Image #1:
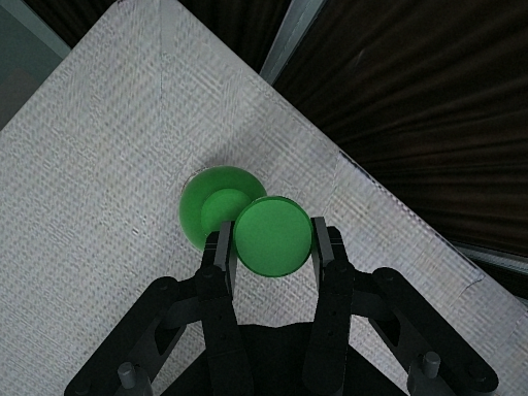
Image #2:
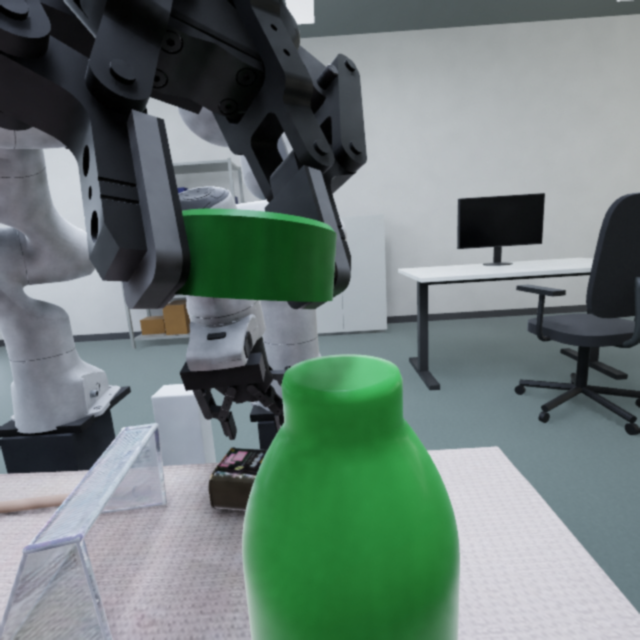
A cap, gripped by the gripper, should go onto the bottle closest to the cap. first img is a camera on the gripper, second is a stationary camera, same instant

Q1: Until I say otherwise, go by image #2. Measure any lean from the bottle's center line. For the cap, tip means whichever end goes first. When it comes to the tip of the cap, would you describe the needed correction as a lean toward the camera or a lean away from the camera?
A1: Away
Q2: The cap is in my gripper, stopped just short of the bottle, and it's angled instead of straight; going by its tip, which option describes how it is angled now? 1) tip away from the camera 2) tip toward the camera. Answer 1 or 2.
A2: 2
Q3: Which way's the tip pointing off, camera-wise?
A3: Toward the camera.
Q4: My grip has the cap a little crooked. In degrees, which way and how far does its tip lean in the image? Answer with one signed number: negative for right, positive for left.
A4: 7°
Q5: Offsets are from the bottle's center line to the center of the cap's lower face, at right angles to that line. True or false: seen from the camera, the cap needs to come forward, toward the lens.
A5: False
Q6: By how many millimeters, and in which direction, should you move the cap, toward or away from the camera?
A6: 7.1 mm away from the camera
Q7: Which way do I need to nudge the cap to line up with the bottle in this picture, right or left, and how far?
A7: Right, 21.8 mm
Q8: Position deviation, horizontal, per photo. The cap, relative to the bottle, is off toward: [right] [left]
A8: Left
